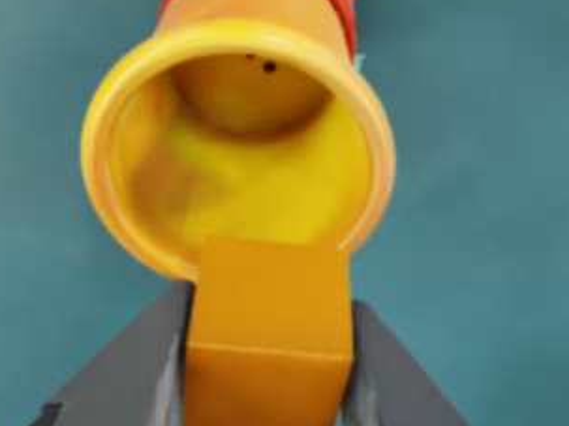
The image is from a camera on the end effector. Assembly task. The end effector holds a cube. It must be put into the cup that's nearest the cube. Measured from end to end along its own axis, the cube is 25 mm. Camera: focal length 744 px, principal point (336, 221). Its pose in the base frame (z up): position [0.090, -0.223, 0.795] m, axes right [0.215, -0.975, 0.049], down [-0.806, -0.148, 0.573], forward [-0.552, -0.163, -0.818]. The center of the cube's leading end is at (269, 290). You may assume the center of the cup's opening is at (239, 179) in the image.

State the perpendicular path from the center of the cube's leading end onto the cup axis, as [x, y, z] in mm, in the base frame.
[11.6, 8.2, 0.0]

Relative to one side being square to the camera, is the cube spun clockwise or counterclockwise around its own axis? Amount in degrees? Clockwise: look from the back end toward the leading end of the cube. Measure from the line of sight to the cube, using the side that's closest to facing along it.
Clockwise, 3.9°

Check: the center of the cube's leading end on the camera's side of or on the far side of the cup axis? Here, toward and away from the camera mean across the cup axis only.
Far side

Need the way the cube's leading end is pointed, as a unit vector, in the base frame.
[0.08, -0.01, -1.00]

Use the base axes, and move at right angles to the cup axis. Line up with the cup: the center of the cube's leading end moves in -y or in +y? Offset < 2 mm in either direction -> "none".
+y

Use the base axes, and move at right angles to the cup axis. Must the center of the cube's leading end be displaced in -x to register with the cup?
No

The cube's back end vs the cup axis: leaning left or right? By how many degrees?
Left, 0.9°

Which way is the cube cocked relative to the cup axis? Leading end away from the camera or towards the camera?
Towards

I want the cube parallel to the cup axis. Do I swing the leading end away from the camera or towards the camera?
Away

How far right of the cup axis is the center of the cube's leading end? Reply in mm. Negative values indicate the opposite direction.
+7.0

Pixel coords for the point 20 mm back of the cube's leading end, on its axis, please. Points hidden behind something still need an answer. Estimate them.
(264, 378)

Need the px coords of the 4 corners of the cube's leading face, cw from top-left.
(205, 231), (348, 247), (325, 341), (197, 329)

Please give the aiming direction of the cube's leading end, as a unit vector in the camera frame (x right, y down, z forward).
[-0.02, -0.64, 0.77]

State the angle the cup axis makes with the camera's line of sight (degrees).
32.0°

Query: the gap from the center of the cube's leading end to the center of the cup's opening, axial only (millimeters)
17.1 mm

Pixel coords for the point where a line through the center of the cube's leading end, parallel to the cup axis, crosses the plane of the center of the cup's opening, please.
(271, 234)
